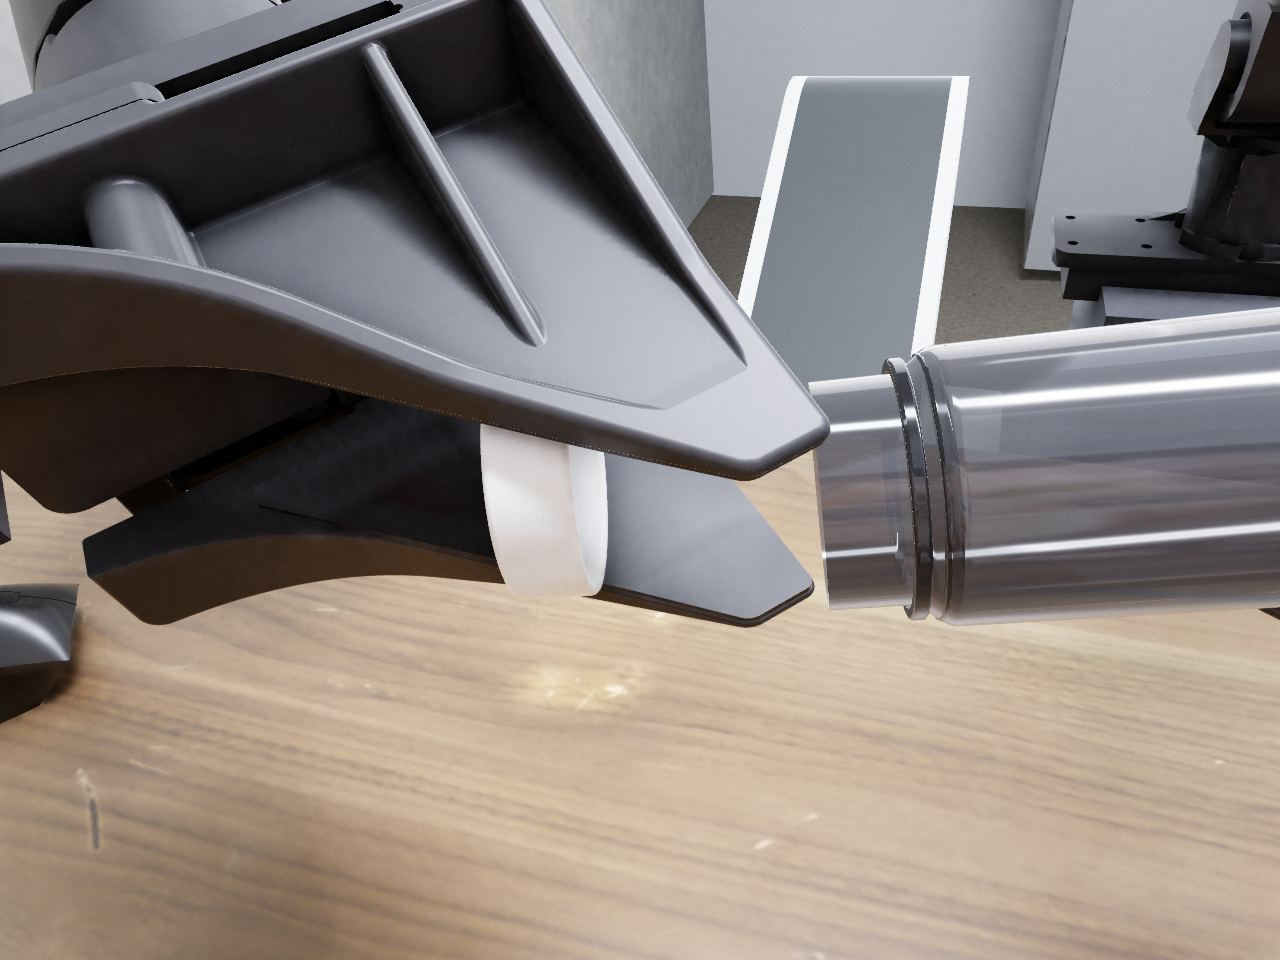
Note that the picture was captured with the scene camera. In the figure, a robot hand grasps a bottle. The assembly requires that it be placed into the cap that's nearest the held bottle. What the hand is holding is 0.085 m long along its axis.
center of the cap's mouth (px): (589, 468)
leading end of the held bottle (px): (818, 495)
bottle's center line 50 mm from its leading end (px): (1229, 461)
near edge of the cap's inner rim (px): (570, 466)
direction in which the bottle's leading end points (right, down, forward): [-0.98, 0.09, 0.17]
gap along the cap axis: 31.0 mm
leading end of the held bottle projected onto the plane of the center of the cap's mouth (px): (587, 513)
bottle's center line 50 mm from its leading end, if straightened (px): (1213, 465)
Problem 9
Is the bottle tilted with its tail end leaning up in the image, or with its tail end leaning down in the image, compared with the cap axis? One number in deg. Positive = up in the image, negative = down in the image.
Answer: 1
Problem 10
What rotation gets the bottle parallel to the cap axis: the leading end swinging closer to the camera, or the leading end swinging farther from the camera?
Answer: closer
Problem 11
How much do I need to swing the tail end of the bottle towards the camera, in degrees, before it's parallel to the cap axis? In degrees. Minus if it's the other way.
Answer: -5
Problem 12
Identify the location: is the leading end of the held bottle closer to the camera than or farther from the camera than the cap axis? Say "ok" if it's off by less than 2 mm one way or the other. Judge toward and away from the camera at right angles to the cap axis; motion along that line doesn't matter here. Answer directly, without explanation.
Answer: closer
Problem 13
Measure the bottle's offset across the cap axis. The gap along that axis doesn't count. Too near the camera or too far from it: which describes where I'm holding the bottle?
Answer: Too near the camera.
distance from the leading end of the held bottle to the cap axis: 7.8 mm
